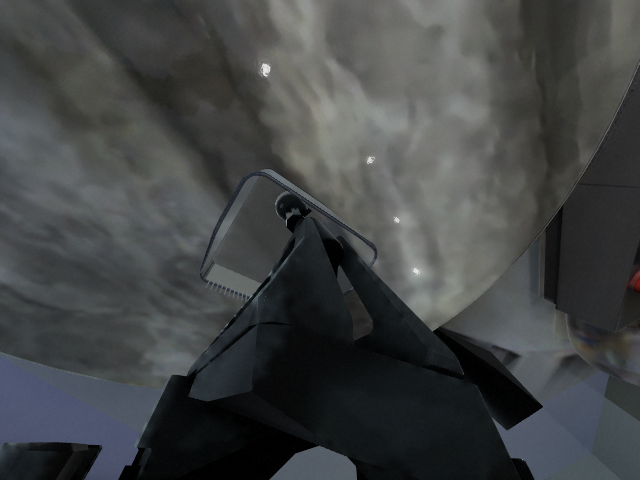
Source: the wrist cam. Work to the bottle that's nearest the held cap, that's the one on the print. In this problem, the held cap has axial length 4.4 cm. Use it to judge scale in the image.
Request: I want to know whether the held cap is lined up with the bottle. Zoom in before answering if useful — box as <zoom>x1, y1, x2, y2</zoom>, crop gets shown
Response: <zoom>270, 200, 370, 300</zoom>
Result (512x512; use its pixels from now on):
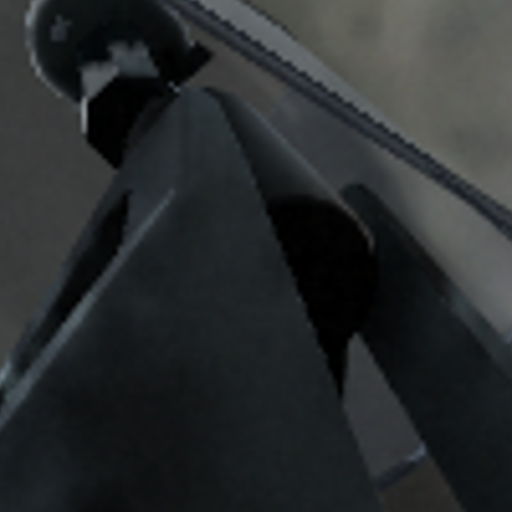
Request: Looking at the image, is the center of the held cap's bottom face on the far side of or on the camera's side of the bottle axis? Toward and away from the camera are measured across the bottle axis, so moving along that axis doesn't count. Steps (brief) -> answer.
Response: Leading end at (198, 161), bottle at (136, 122)
Gap along the axis ≈ 19.2 mm
Pushed straight on, it lands at (179, 121)
Its miss has a component of 15.4 px away from the camera
Scale that way ≈ 6.32 px/mm
Offset = 15.4 / 6.32 = 2.4 mm
Final answer: Far side
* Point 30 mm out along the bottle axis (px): (159, 189)
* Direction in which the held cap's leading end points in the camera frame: [-0.26, -0.32, 0.91]
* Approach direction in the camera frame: [-0.20, -0.35, 0.91]
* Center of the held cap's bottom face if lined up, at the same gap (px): (150, 162)
